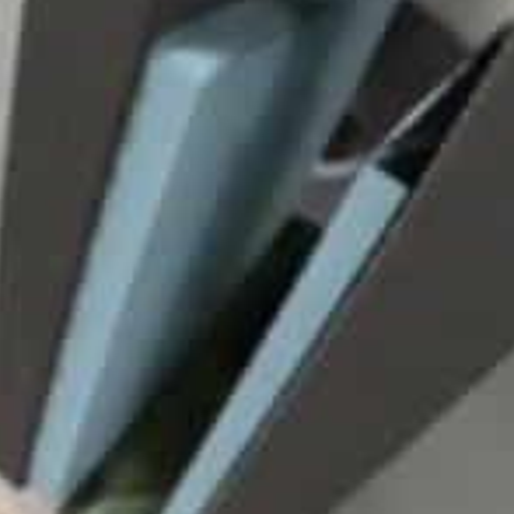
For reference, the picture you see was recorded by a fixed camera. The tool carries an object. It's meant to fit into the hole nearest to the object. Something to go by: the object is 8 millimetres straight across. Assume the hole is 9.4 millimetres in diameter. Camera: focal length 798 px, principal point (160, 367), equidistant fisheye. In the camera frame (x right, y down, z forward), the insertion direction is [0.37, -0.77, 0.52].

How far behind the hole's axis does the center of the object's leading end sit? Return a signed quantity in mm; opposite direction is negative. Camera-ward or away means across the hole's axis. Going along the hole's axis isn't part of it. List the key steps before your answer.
Leading end at (325, 236), hole at (317, 138)
Gap along the axis ≈ 8.9 mm
Pushed straight in, it lands at (347, 175)
Its miss has a component of 23.0 px away from the viewer
Scale that way ≈ 7.86 px/mm
Offset = 23.0 / 7.86 = 2.9 mm
So: 2.9

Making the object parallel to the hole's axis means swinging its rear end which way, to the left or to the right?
right

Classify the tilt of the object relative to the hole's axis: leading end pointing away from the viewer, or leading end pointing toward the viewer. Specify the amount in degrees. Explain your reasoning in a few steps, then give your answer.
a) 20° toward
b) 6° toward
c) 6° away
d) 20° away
If it were straight, the object would be seen about 46° from end-on
It's seen about 66° from end-on
Its rear end leans 66 - 46 = 20° away from the viewer, so its leading end points toward the viewer
So: a

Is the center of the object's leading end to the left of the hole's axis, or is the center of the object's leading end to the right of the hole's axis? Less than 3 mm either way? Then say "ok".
right

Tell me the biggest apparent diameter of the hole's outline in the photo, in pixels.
101 px

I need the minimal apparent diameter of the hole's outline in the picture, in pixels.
76 px

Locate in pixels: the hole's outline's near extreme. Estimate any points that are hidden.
(330, 100)

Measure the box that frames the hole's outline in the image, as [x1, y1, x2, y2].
[269, 97, 365, 176]

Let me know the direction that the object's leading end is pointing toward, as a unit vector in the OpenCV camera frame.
[0.61, -0.78, 0.16]

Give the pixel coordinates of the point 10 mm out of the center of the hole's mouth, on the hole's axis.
(288, 205)

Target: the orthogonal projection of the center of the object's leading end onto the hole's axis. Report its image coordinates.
(292, 197)
